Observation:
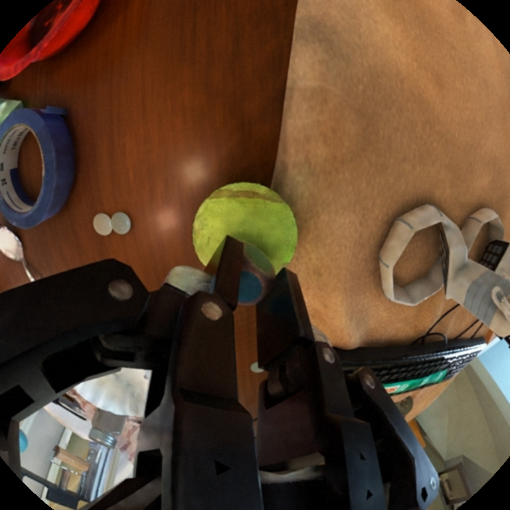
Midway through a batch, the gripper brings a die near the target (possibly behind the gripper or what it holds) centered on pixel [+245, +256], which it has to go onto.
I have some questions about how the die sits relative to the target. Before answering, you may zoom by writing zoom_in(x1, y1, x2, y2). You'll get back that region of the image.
zoom_in(190, 200, 290, 300)
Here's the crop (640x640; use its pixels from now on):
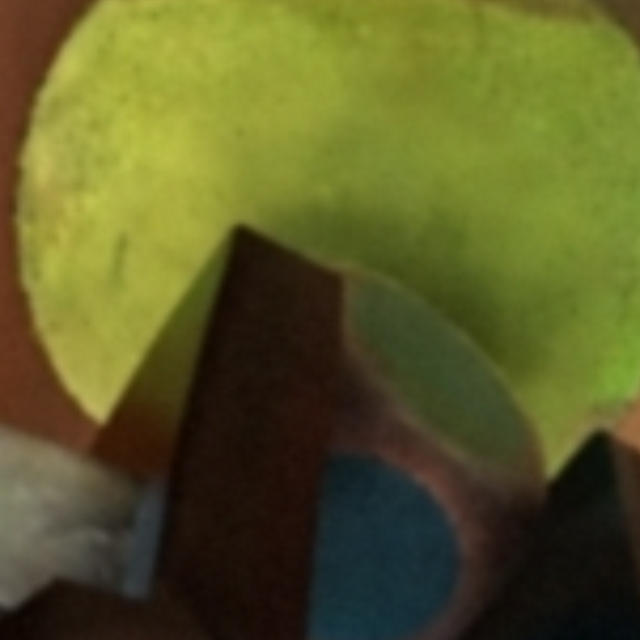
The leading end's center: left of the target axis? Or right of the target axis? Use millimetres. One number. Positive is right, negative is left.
0.5
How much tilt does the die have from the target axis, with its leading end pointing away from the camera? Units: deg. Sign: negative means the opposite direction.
-0.4
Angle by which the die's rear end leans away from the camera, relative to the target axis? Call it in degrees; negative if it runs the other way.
0.4
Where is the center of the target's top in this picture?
[354, 361]
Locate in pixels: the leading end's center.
[360, 395]
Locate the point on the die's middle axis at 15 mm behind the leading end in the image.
[362, 506]
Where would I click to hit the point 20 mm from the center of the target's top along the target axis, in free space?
[352, 501]
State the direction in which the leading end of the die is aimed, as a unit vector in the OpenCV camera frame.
[-0.04, -0.45, 0.89]
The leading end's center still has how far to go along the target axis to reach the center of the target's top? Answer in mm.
5.2 mm
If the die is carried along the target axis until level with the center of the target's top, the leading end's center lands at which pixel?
[360, 364]
